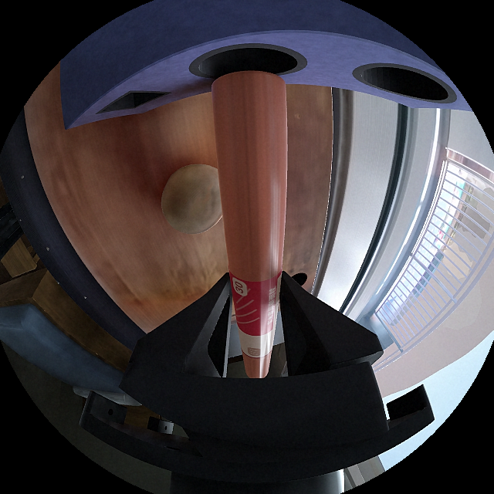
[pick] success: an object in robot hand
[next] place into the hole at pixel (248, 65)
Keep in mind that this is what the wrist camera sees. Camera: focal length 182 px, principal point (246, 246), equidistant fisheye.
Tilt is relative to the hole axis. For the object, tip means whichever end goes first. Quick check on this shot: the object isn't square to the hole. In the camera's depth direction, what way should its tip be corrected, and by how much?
Toward the camera, 5°
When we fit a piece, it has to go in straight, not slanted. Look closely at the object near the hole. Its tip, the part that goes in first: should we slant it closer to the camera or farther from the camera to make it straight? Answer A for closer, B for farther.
A
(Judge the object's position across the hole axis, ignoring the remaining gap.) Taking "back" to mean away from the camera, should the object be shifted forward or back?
forward
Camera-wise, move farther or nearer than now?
Nearer
